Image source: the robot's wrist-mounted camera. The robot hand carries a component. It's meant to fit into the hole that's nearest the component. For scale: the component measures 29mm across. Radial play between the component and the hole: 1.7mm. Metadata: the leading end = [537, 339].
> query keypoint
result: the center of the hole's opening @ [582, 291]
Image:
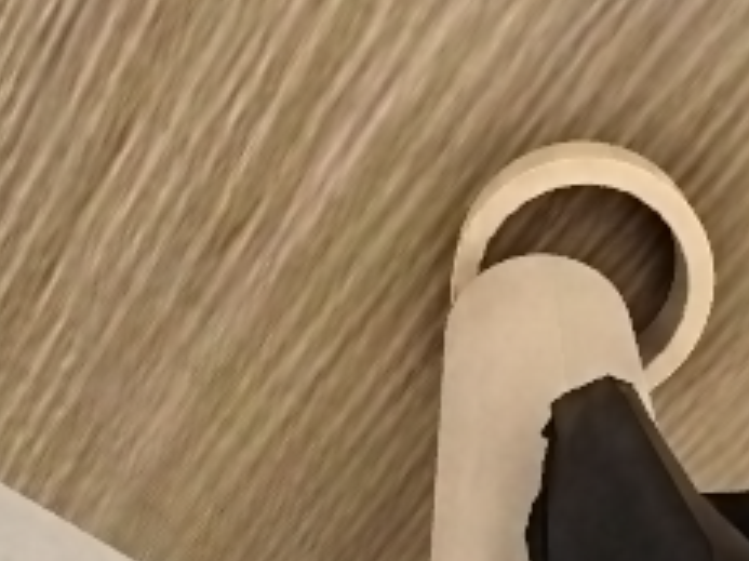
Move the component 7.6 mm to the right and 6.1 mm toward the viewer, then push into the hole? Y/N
No. Tilt the component's rear end 9 degrees toward the viewer, pivoting on its leading end. Then make that move, and guide it straight in.
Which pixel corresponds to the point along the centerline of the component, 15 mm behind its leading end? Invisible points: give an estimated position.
[542, 389]
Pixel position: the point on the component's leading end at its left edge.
[446, 350]
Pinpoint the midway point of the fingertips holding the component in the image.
[527, 550]
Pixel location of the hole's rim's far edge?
[590, 388]
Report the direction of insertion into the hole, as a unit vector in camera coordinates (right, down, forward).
[0.04, -0.44, 0.90]
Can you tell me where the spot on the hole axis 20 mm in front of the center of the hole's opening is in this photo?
[589, 334]
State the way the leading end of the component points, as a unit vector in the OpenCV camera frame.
[0.01, -0.57, 0.82]
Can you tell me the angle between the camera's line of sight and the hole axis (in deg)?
17
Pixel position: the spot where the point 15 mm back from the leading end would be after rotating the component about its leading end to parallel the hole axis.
[539, 375]
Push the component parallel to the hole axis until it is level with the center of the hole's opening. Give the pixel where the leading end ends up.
[537, 333]
